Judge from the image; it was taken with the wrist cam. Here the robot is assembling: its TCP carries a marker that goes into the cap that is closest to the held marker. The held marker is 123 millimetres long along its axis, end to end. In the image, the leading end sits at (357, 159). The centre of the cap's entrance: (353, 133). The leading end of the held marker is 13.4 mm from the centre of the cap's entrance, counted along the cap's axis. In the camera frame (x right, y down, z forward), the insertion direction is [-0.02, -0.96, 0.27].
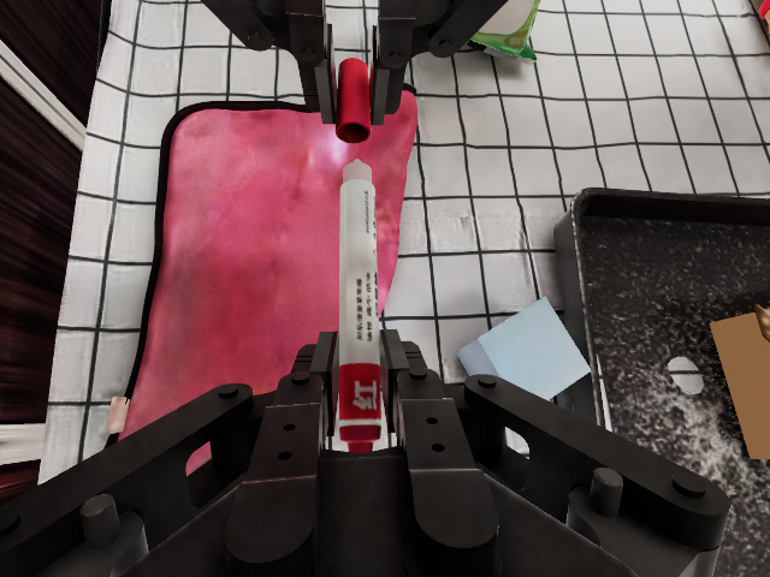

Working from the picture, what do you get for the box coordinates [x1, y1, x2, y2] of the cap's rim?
[338, 123, 368, 142]
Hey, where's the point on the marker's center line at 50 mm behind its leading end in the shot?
(358, 261)
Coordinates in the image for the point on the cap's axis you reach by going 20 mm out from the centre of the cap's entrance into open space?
(353, 172)
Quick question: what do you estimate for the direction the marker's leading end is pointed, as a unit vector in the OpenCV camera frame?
[-0.03, -0.94, 0.35]
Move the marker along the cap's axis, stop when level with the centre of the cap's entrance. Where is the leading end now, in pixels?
(357, 133)
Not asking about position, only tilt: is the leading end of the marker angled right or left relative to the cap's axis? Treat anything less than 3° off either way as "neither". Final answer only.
neither
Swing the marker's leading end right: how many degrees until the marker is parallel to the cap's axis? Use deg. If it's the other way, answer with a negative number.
0
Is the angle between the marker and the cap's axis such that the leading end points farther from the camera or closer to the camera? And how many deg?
farther, 5°
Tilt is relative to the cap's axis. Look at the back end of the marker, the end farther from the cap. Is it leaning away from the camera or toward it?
Toward it
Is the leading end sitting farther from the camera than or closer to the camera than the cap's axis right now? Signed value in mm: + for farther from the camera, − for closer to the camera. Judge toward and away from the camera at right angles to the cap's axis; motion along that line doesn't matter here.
0
